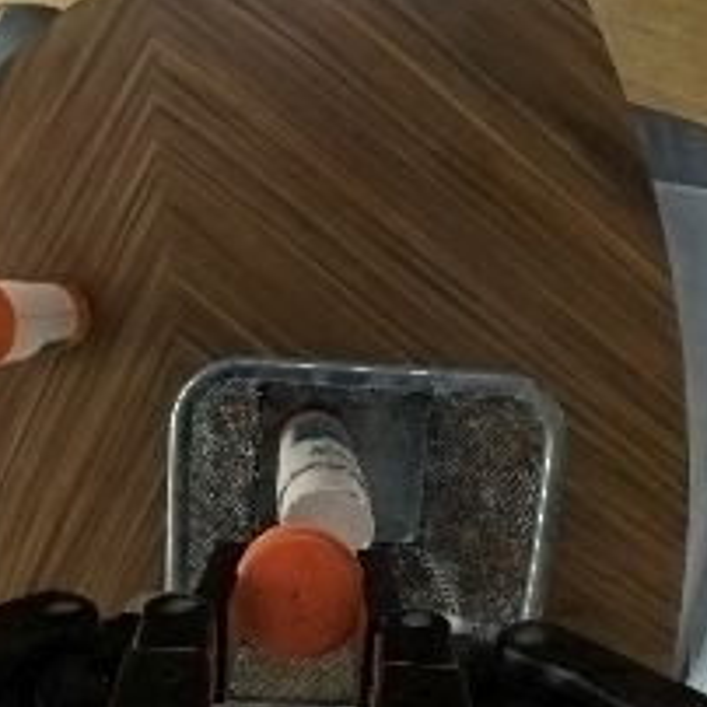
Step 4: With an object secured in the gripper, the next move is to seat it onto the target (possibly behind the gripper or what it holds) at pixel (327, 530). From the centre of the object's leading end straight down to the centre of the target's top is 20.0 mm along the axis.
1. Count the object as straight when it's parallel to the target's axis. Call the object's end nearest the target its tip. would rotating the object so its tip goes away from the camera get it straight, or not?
no
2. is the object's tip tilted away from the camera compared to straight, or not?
yes
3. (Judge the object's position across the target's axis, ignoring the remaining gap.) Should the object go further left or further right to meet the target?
right
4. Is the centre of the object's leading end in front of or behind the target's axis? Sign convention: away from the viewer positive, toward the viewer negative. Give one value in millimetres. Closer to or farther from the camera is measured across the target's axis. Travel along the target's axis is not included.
4.6
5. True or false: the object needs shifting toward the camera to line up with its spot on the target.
True
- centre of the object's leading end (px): [297, 581]
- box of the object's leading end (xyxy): [238, 522, 357, 638]
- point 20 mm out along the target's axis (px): [332, 559]
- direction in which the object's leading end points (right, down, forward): [0.00, 0.25, 0.97]
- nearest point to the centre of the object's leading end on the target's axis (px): [332, 559]
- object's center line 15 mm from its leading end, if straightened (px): [299, 609]
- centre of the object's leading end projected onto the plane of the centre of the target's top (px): [296, 550]
